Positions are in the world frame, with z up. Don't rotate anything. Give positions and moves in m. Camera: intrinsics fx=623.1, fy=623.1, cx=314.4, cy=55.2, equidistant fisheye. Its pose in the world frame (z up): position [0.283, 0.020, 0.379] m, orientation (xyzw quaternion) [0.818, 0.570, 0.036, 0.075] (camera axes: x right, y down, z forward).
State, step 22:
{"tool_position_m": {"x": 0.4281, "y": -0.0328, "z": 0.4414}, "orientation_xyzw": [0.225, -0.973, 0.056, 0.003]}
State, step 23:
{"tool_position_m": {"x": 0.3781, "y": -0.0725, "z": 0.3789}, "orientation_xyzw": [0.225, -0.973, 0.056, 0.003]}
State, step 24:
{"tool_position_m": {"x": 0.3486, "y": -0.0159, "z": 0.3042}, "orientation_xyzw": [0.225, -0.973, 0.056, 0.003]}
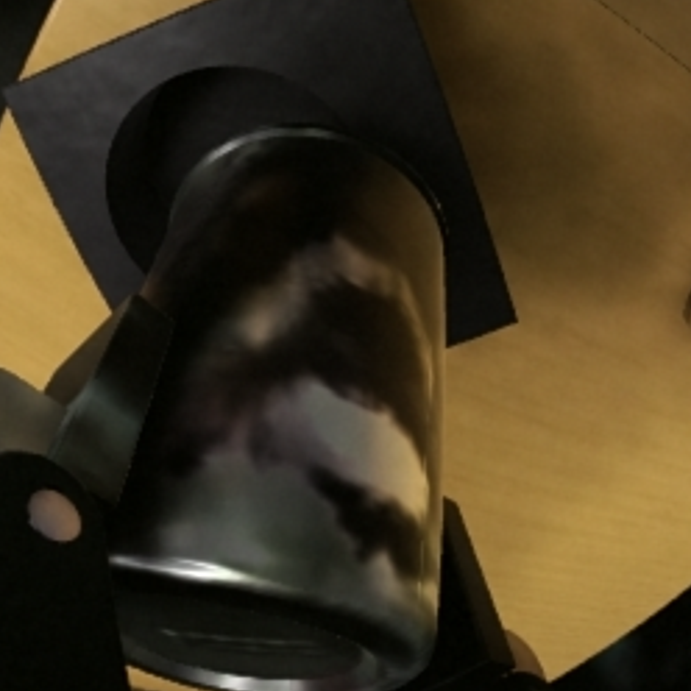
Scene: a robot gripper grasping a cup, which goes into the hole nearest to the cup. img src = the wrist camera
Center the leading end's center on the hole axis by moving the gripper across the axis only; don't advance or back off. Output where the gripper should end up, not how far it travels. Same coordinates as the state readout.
{"x": 0.3342, "y": -0.0289, "z": 0.3042}
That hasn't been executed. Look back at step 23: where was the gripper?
{"x": 0.3781, "y": -0.0725, "z": 0.3789}
